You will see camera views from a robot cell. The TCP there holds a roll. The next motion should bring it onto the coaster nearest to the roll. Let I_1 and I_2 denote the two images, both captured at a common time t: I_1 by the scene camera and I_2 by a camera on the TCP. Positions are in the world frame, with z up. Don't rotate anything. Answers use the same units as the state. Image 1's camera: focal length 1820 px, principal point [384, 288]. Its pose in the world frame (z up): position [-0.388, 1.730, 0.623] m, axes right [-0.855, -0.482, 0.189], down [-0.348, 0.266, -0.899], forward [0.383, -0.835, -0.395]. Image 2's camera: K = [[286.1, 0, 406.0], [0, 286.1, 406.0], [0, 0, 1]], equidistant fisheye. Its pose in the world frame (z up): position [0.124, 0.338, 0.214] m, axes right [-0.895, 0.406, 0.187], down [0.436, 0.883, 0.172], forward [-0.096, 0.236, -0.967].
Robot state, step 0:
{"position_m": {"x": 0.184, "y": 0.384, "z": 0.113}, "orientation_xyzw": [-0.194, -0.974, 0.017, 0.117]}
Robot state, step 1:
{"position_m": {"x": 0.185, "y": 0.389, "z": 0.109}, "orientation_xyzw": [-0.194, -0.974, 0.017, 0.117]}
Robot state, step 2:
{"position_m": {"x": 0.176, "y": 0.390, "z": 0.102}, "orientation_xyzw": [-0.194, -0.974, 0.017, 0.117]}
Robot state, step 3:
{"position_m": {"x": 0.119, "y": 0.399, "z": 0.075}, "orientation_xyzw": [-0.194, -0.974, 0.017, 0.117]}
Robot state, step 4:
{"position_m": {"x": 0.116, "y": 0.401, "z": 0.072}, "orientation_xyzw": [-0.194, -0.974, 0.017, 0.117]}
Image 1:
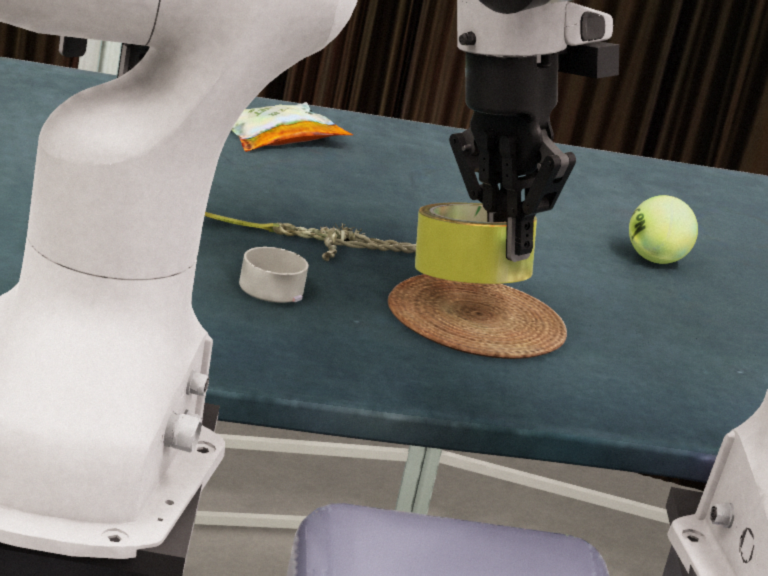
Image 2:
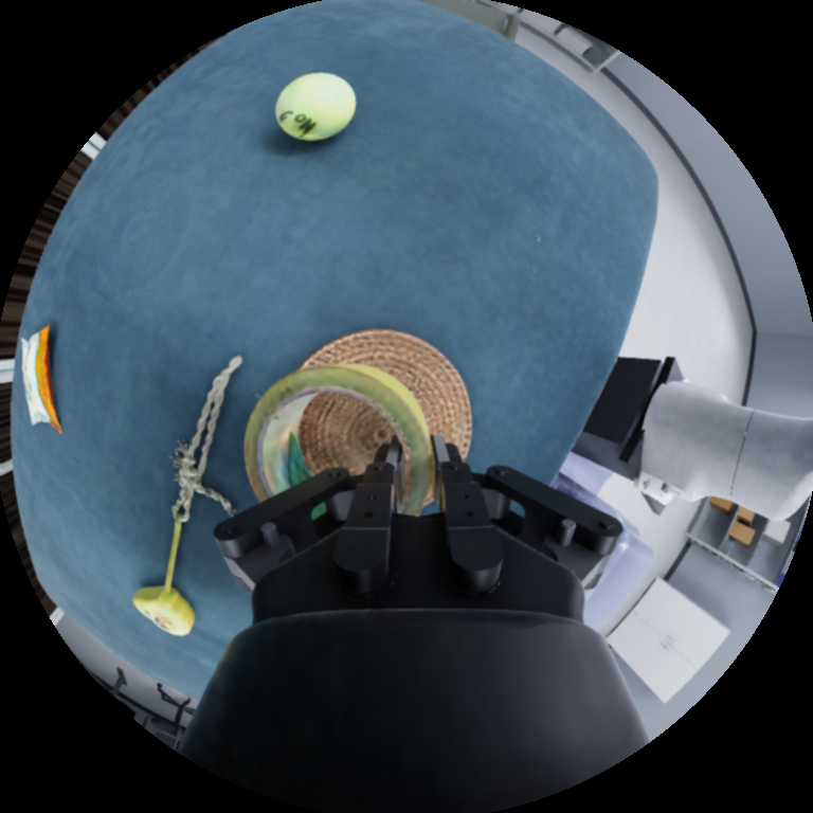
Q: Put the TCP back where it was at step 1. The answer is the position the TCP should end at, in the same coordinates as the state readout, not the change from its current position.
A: {"x": 0.185, "y": 0.389, "z": 0.109}
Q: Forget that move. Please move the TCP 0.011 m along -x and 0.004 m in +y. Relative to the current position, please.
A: {"x": -0.011, "y": 0.004, "z": 0.000}
